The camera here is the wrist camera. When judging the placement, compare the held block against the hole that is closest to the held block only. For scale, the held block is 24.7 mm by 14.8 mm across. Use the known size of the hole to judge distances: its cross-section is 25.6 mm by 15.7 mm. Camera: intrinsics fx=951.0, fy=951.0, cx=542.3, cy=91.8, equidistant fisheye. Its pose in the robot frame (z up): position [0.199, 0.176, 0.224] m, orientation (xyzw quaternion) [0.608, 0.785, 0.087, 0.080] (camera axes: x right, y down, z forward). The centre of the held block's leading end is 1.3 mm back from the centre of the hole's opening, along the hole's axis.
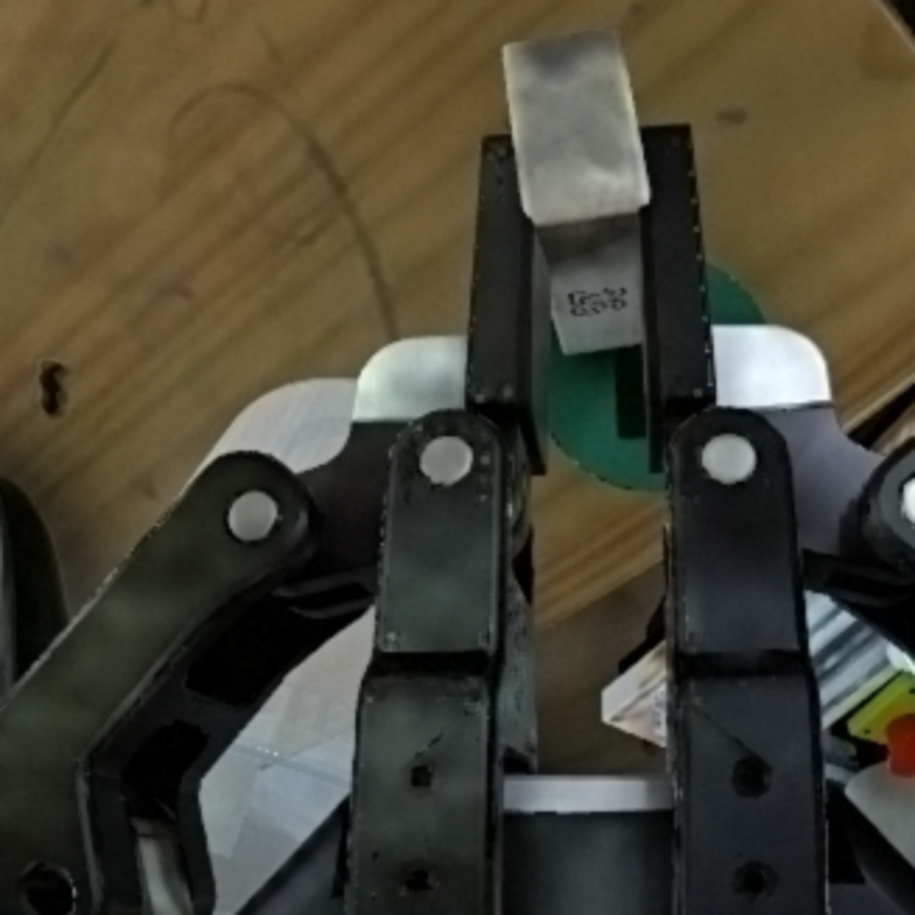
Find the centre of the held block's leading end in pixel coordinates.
(593, 288)
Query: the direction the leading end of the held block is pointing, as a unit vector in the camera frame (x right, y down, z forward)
[0.08, 0.45, 0.89]
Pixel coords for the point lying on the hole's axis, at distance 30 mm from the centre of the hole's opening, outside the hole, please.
(666, 353)
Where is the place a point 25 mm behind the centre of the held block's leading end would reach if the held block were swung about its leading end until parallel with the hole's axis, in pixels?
(591, 262)
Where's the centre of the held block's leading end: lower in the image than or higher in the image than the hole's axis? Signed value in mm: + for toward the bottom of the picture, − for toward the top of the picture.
-15.9
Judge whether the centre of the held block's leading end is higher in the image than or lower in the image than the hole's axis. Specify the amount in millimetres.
Higher, 15.9 mm
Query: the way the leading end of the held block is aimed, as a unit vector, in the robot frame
[0.61, 0.22, -0.76]
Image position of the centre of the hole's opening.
(656, 370)
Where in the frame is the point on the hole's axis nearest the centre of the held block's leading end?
(657, 369)
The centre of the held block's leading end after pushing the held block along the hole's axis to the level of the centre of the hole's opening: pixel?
(593, 289)
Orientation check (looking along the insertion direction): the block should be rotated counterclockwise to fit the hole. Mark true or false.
False
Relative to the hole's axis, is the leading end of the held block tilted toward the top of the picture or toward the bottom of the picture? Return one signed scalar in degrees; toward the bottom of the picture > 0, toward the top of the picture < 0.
+5
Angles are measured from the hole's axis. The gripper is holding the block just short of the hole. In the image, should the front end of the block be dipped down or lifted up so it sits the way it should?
up
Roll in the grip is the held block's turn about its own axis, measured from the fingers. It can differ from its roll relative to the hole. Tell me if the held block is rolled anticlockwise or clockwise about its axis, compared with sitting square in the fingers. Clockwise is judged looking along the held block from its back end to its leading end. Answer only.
Anticlockwise
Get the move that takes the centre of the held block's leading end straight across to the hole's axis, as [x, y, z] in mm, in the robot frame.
[9.1, 14.7, 9.6]
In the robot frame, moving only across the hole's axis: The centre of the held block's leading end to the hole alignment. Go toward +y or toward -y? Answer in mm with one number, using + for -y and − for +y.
-14.7
